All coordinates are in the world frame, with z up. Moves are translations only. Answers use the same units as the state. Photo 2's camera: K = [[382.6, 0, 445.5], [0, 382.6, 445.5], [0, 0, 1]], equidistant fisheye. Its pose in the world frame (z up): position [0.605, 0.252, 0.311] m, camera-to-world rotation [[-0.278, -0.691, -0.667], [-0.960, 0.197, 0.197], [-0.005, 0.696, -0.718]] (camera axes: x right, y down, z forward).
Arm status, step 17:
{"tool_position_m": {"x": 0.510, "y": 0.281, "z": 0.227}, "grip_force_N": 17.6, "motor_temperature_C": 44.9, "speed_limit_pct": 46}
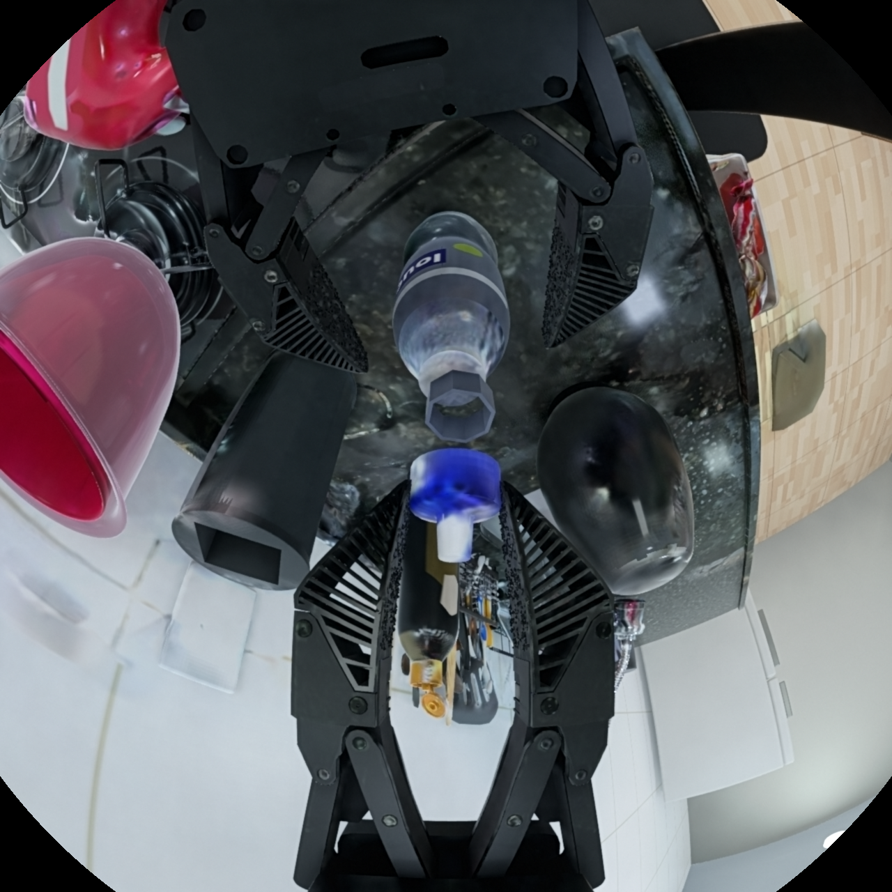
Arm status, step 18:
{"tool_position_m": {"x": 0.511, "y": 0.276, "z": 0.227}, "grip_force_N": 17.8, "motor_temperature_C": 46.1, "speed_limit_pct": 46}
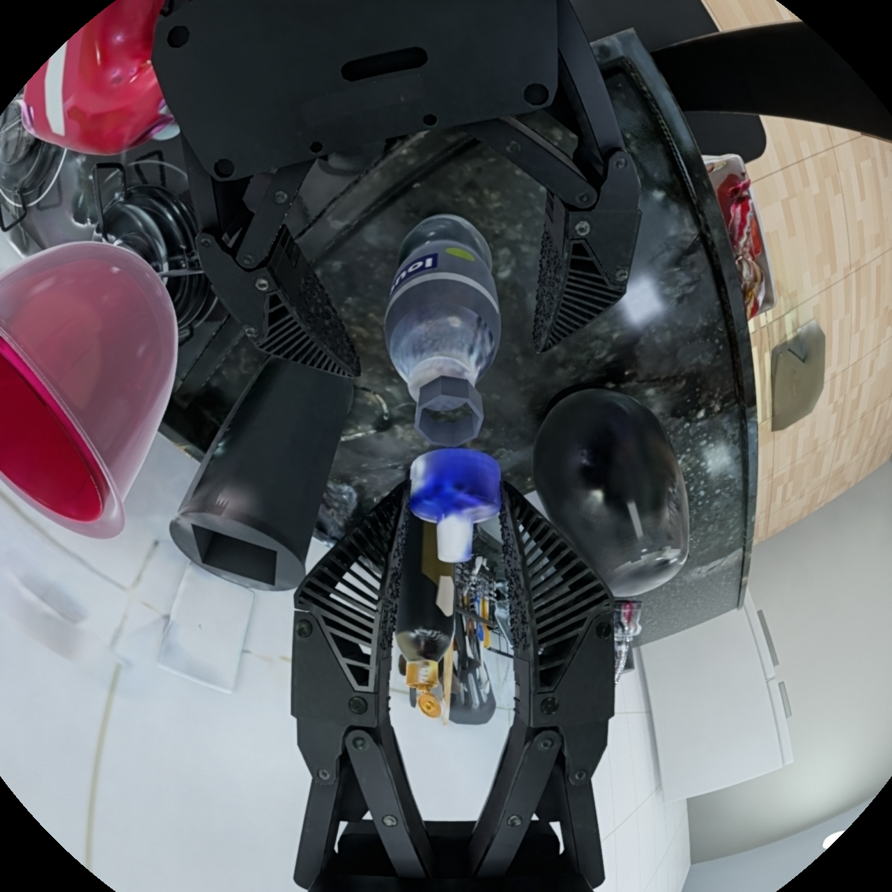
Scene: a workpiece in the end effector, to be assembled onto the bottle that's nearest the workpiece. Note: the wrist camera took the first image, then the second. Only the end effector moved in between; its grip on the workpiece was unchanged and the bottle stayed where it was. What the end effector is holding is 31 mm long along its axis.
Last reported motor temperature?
46.1 C

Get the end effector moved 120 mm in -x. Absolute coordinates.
{"x": 0.391, "y": 0.276, "z": 0.227}

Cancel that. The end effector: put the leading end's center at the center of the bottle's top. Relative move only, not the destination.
{"x": 0.009, "y": 0.000, "z": -0.014}
